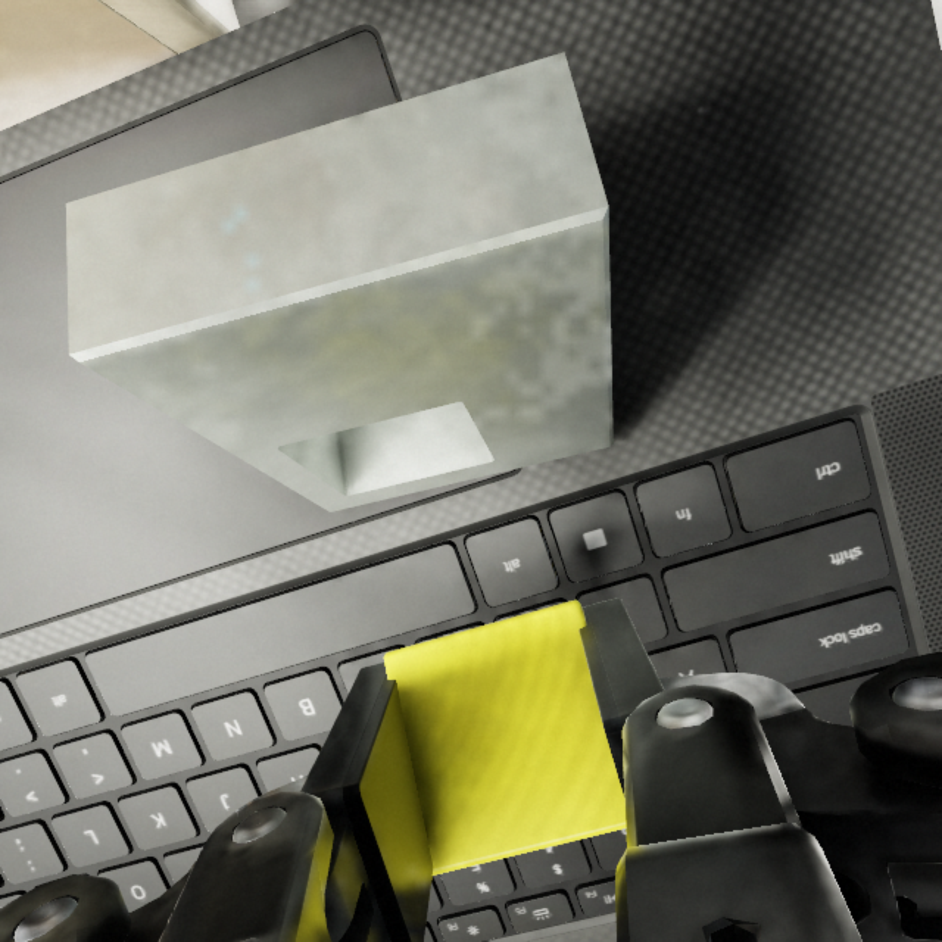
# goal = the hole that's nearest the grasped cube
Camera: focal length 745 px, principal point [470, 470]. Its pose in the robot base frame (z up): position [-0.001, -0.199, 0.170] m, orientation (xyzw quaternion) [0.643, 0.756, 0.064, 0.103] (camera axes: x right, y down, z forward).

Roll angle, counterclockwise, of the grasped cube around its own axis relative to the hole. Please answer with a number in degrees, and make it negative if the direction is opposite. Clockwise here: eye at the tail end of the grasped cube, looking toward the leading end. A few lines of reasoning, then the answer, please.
Across its leading end, its midline runs from [410, 661] to [585, 613]
Matched to the hole, that would run from [410, 661] to [585, 613]
So it's rolled about 0°
Final answer: 0
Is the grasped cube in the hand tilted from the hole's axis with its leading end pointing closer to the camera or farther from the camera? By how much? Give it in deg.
4° farther
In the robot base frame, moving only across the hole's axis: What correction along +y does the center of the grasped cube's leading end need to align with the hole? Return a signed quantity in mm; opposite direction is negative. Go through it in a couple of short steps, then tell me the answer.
Move right ≈ -11.1 mm, along [-0.30, 0.94, -0.16]
Move farther from the camera ≈ 0.2 mm, along [0.52, 0.02, -0.85]
y: -11.1 × 0.94 + 0.2 × 0.02 = -10.4 mm
Final answer: -10.4
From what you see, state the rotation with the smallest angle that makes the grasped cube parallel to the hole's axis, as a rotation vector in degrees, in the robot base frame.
[1, 4, -3]
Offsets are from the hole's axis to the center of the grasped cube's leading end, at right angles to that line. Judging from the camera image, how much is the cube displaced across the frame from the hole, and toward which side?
11.1 mm toward the right
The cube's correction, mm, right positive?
-11.1 mm
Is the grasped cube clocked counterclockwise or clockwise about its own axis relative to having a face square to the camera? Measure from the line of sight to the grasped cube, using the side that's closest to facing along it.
counterclockwise
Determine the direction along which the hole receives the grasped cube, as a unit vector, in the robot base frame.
[-0.80, -0.34, -0.50]
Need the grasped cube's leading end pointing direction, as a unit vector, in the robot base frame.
[-0.75, -0.39, -0.54]
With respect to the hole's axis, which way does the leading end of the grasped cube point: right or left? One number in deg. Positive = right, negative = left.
-3
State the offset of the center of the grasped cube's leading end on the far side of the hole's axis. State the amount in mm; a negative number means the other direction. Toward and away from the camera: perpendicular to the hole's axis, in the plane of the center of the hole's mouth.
-0.2
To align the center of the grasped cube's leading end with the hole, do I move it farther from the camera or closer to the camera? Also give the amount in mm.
0.2 mm farther
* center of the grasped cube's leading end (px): [496, 637]
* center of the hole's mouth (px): [396, 455]
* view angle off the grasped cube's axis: 82°
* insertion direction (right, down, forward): [-0.18, -0.94, 0.30]
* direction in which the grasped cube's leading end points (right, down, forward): [-0.23, -0.90, 0.36]
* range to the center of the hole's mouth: 12.9 cm
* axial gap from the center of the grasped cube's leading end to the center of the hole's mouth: 33.5 mm
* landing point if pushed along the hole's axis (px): [459, 443]
